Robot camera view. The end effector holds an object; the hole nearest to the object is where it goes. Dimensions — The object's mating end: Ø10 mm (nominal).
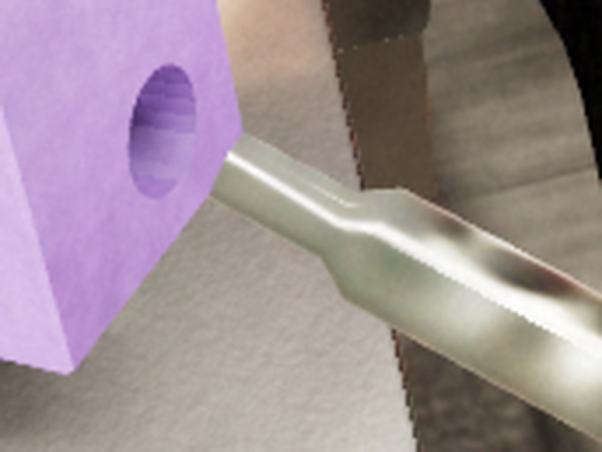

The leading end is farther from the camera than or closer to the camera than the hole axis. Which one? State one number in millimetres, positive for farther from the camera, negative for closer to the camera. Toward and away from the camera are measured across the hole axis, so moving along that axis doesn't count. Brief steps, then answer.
Leading end at [227, 165], hole at [163, 131]
Gap along the axis ≈ 9.1 mm
Pushed straight in, it lands at [130, 149]
Its miss has a component of 29.5 px closer to the camera
Scale that way ≈ 5.88 px/mm
Offset = 29.5 / 5.88 = 5.0 mm
=> -5.0
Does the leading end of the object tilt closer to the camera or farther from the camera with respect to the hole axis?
closer
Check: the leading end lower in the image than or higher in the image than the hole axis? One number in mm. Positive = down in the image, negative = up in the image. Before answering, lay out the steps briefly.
Leading end at [227, 165], hole at [163, 131]
Gap along the axis ≈ 9.1 mm
Pushed straight in, it lands at [130, 149]
Its miss has a component of 22.3 px down in the image
Scale that way ≈ 11.99 px/mm
Offset = 22.3 / 11.99 = 1.9 mm
=> 1.9
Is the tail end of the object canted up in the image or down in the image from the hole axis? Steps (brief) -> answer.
Leading end at [227, 165]
30 mm back along its center line: [570, 351]
If it were straight, that would be at [594, 227]
The difference has a component of 131.5 px down in the image
At about 13.5 px/mm, that's 131.5 / 13.5 = 9.7 mm
Its tail end leans asin(9.7 / 30) = 19° that way, so its leading end points up in the image
=> down
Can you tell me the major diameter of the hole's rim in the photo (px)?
138 px
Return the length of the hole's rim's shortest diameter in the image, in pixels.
66 px
